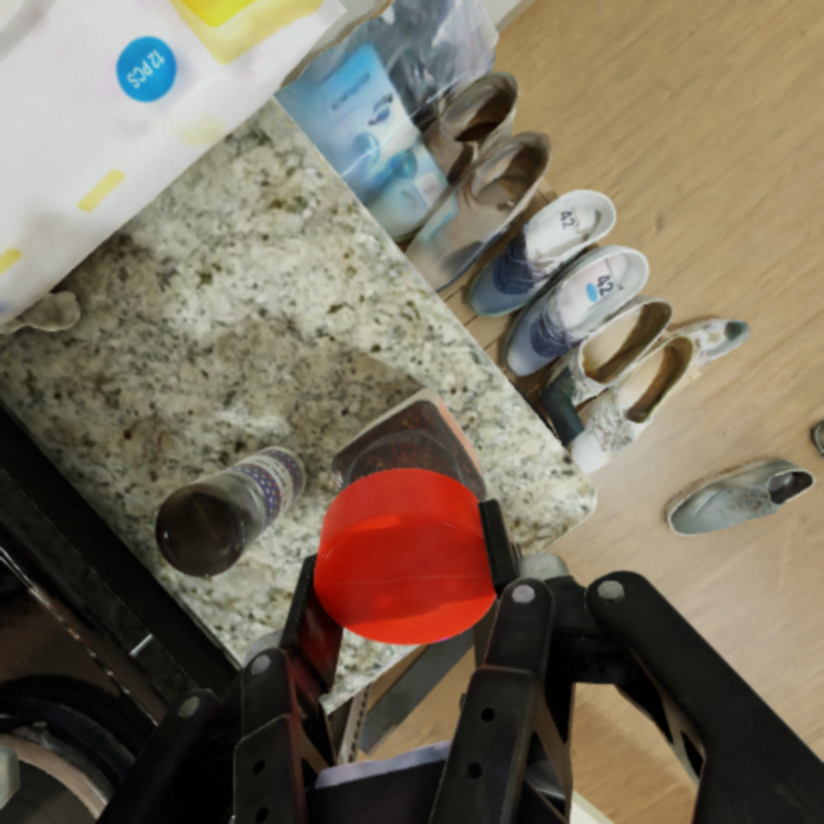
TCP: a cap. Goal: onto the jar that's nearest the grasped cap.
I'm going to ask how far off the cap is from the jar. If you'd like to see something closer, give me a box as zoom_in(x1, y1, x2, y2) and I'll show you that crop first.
zoom_in(270, 370, 580, 680)
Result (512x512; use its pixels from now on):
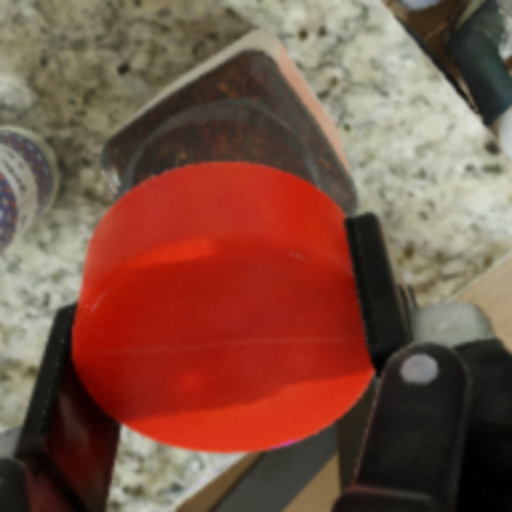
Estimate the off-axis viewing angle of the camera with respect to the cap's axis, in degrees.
43 deg
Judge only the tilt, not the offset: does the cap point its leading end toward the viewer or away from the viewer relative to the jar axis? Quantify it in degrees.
Toward, 21 deg
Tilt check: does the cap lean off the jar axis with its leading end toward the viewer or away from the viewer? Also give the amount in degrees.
Toward, 21 deg
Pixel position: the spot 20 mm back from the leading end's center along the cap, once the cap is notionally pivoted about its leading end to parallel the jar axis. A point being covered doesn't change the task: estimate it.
(215, 312)
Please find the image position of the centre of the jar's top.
(217, 224)
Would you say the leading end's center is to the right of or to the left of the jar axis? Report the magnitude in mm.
Right, 3.8 mm
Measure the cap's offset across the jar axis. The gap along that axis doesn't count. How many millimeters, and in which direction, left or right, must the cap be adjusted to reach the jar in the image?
3.8 mm, left
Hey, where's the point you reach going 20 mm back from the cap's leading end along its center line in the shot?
(224, 349)
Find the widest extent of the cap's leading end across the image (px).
276 px
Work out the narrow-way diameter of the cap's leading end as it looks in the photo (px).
207 px
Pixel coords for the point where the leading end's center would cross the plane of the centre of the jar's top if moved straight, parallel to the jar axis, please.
(232, 229)
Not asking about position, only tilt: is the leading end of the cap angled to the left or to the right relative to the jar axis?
Left
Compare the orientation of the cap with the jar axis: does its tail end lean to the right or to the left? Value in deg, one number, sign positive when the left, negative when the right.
-9
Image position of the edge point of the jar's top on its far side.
(193, 324)
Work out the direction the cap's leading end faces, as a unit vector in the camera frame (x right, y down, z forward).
[-0.02, -0.49, 0.87]
